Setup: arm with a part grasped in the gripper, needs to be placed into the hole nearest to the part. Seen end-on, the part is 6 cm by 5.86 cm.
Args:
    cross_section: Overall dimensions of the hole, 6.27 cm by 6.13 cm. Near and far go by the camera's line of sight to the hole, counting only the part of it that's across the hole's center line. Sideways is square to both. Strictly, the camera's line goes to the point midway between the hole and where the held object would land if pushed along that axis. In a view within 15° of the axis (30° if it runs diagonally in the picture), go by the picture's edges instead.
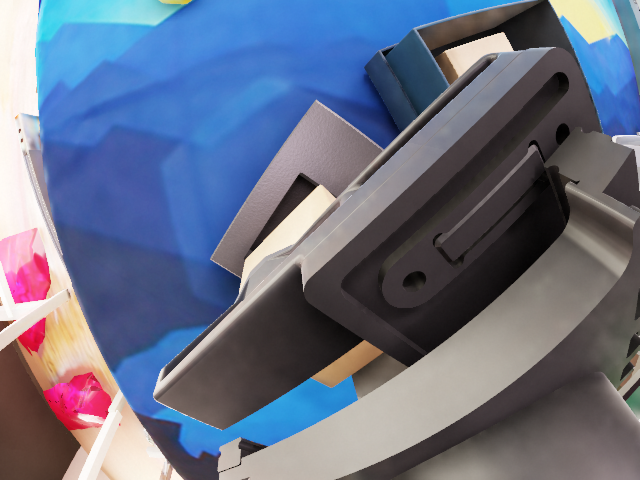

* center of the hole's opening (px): (313, 243)
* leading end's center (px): (318, 255)
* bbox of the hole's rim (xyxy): [243, 171, 381, 308]
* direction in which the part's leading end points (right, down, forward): [-0.12, -0.43, 0.89]
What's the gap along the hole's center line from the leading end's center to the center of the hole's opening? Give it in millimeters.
Unclear from nearly end-on: about 0 to 16 mm. A look from the side would help.
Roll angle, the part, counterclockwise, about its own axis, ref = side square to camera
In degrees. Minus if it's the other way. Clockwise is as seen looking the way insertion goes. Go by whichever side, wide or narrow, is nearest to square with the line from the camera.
32
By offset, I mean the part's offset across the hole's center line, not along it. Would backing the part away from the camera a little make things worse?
Yes
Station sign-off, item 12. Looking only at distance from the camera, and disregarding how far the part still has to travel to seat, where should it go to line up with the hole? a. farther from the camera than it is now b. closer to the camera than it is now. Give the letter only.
b
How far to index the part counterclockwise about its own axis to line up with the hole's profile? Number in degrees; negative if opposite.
9
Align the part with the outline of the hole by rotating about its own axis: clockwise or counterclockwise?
counterclockwise
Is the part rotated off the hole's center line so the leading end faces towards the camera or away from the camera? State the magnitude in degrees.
11° towards
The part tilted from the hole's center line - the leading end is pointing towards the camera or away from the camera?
towards
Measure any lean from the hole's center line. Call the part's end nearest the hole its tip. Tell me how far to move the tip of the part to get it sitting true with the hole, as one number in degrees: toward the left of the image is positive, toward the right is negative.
8°
